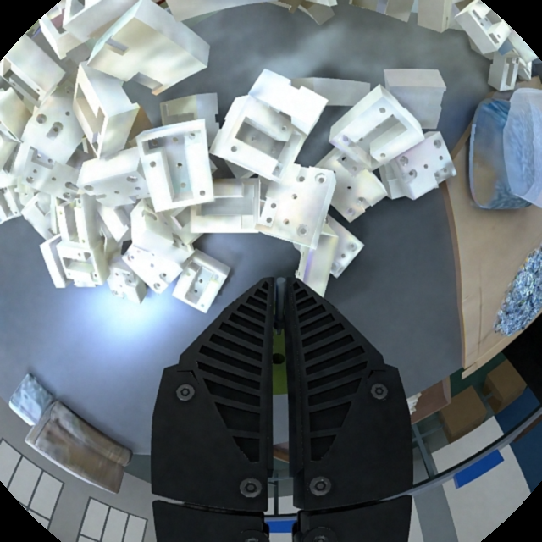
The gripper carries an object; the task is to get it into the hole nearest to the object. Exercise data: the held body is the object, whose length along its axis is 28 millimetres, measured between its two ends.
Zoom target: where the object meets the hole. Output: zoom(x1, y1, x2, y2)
zoom(210, 260, 360, 410)
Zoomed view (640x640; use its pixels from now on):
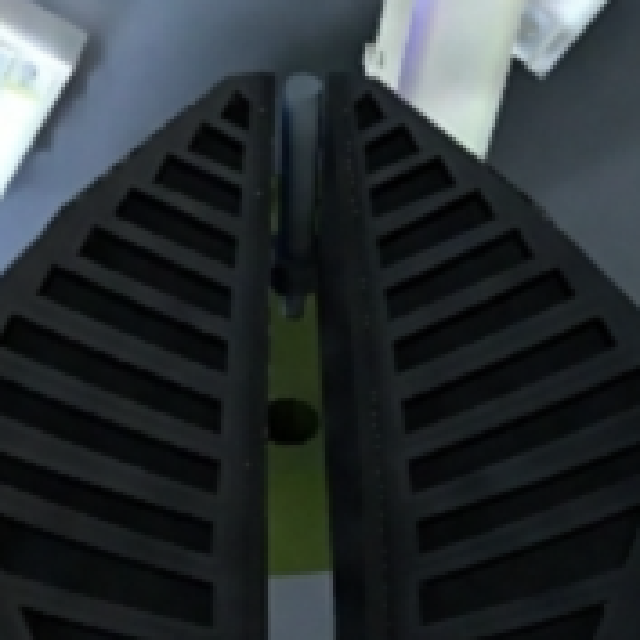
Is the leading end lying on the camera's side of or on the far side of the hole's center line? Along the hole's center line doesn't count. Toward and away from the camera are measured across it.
Camera's side
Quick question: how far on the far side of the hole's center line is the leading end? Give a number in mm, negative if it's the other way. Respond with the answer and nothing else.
-6.9
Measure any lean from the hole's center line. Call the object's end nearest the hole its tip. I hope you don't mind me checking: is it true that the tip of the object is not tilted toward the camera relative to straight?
Yes
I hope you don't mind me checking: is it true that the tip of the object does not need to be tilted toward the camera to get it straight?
No
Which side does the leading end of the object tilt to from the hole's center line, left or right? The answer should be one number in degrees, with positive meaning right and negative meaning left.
0
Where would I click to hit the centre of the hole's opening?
[289, 421]
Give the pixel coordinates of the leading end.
[292, 310]
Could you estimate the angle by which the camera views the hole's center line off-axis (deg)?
42
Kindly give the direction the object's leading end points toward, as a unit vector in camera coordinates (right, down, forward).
[-0.02, 0.84, 0.54]
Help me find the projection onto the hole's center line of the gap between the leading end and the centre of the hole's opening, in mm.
24.6
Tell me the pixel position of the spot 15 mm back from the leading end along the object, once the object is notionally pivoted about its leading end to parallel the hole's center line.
[298, 190]
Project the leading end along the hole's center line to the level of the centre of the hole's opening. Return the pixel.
[284, 463]
